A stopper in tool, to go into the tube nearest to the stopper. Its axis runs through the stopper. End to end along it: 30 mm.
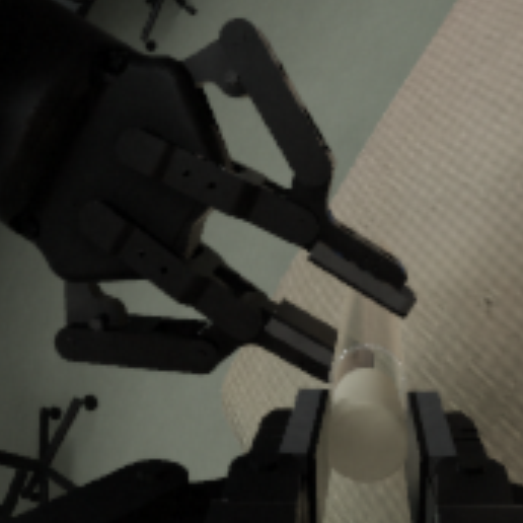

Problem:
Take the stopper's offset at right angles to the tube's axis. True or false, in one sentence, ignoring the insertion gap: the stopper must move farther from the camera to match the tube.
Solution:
False, it must not move farther from the camera.
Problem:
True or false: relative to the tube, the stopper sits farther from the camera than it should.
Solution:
True
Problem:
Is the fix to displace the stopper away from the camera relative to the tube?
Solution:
No
